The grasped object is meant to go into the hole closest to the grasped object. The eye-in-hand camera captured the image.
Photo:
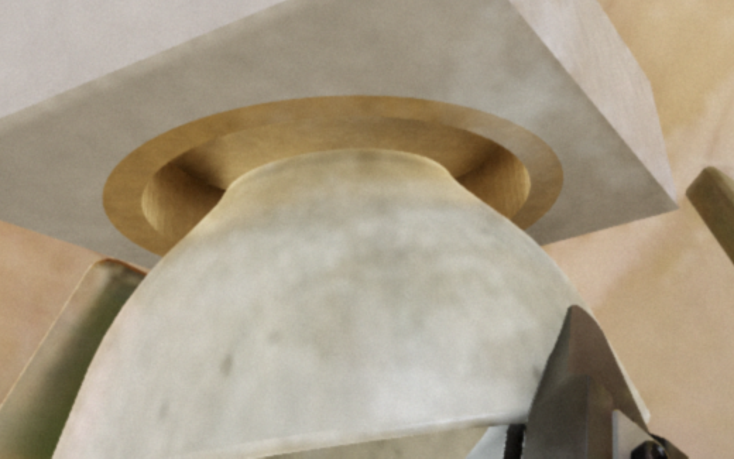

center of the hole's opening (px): x=343, y=207
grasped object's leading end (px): x=340, y=194
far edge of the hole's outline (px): x=345, y=269
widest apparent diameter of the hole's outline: 388 px
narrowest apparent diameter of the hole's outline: 153 px
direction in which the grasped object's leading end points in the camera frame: [-0.14, -0.90, 0.41]
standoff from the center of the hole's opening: 1.7 mm
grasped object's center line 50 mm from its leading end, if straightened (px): x=349, y=431
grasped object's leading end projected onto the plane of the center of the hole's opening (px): x=340, y=187

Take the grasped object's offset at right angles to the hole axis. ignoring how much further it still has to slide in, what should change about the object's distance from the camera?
make it farther

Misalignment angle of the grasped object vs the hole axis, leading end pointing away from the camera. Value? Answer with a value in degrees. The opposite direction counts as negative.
-3

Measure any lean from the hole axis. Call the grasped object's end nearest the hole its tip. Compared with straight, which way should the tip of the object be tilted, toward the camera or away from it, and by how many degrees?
Away from the camera, 3°

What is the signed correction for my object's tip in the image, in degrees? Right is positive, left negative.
2°

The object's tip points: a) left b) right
a
